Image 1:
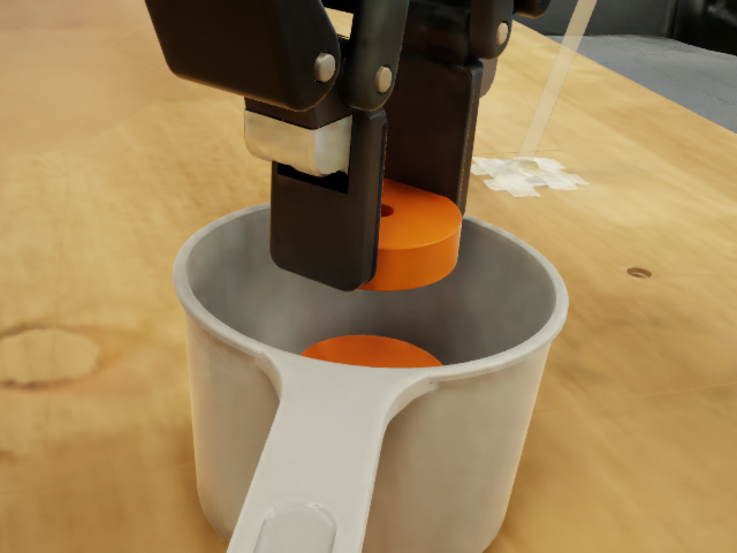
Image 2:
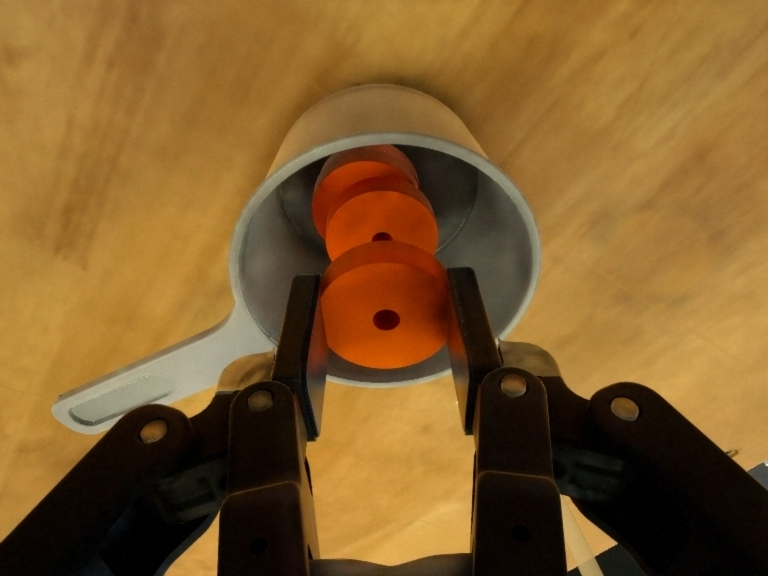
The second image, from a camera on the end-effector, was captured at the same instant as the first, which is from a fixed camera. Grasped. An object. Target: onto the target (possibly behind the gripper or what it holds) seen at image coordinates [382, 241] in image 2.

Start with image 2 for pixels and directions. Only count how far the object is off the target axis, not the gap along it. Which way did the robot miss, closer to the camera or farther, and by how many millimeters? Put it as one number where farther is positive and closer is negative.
-2 mm
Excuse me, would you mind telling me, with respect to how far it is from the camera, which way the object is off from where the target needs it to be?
Too near the camera
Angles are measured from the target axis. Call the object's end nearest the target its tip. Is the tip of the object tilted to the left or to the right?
The tip is tilted to the right.
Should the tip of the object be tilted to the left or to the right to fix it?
The tip should be tilted to the left.
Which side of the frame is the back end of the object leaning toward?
Left
